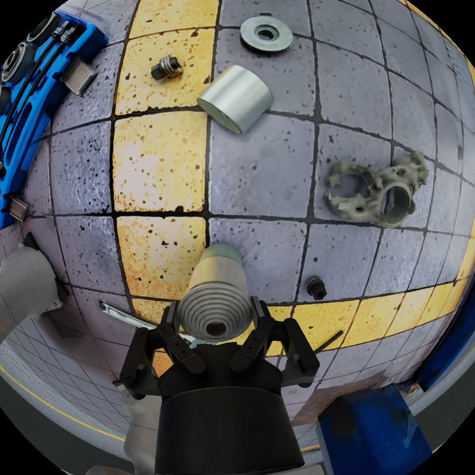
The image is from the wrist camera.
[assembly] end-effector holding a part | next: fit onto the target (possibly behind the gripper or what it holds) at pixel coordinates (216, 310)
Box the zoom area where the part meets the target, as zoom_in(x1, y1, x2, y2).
zoom_in(150, 230, 290, 370)
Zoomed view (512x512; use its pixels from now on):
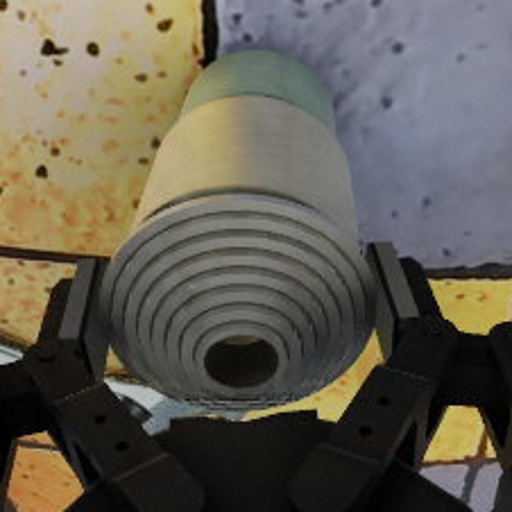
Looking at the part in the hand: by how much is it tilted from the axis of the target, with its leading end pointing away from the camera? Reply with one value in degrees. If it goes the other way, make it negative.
2
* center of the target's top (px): (240, 293)
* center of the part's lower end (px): (238, 310)
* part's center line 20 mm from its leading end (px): (241, 359)
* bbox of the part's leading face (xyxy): [100, 193, 374, 403]
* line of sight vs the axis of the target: 40°
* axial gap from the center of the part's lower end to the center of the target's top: 7 mm
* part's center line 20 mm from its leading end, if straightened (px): (233, 361)
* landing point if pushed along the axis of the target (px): (240, 293)
